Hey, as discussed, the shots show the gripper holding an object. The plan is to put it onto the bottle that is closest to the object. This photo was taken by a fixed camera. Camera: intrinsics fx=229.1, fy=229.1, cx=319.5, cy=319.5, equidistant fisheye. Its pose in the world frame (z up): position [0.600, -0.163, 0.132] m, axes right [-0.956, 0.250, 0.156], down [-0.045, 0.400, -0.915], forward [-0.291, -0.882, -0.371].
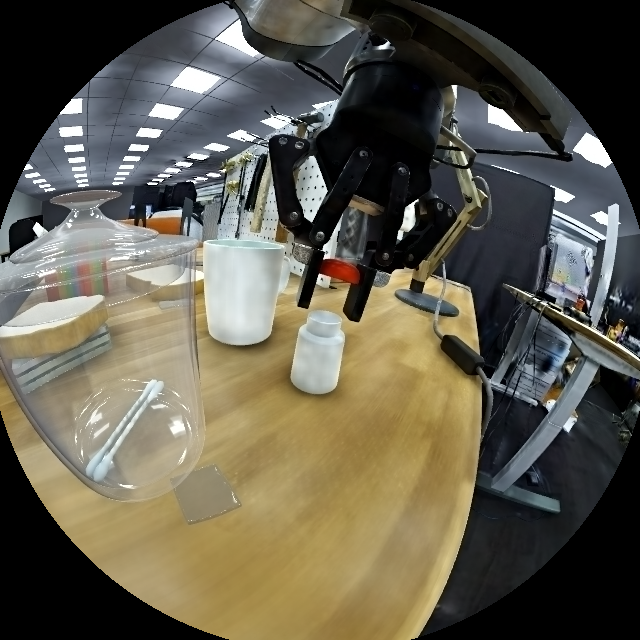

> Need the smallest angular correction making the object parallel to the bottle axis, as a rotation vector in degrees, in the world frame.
[-7, 9, 0]
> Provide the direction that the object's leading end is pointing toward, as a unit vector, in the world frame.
[0.16, 0.13, -0.98]
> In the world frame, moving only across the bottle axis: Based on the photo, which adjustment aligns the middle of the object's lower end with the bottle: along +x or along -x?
+x
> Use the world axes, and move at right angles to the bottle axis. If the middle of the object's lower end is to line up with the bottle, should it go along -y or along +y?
+y
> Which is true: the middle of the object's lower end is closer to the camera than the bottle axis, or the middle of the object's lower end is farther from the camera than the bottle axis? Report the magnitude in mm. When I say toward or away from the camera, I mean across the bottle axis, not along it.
14.5 mm farther
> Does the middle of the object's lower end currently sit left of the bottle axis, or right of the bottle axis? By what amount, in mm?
2.9 mm right
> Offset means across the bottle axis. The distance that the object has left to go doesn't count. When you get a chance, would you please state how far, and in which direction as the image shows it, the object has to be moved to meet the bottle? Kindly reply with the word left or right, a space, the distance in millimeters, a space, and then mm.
left 2.9 mm
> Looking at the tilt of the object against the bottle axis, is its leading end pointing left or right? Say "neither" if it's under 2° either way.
Left
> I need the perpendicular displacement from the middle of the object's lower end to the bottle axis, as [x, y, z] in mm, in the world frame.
[7.7, 12.7, 0.0]
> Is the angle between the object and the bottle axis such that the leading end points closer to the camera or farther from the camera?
Closer
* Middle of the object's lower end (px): [336, 278]
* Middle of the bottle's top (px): [325, 316]
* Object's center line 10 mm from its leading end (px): [340, 264]
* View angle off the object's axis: 89°
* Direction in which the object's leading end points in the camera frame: [-0.28, 0.94, 0.20]
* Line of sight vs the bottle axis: 69°
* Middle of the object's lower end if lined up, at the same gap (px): [331, 282]
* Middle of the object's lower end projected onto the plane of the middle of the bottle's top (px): [330, 309]
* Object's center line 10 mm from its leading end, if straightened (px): [339, 263]
